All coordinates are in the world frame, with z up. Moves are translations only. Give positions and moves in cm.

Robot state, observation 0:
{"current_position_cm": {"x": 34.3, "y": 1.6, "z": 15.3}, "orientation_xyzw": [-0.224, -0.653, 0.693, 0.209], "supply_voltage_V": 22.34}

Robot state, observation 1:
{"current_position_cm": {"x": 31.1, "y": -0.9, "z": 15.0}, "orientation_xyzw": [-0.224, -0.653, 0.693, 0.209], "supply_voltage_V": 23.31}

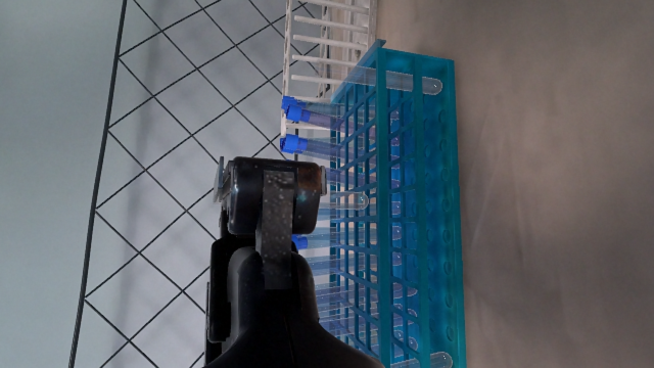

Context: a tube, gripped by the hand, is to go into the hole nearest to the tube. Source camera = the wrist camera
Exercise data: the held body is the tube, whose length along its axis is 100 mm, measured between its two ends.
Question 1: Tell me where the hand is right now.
{"x": 31.1, "y": -0.9, "z": 15.0}
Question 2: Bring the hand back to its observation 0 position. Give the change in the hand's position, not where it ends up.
{"x": 3.2, "y": 2.5, "z": 0.3}
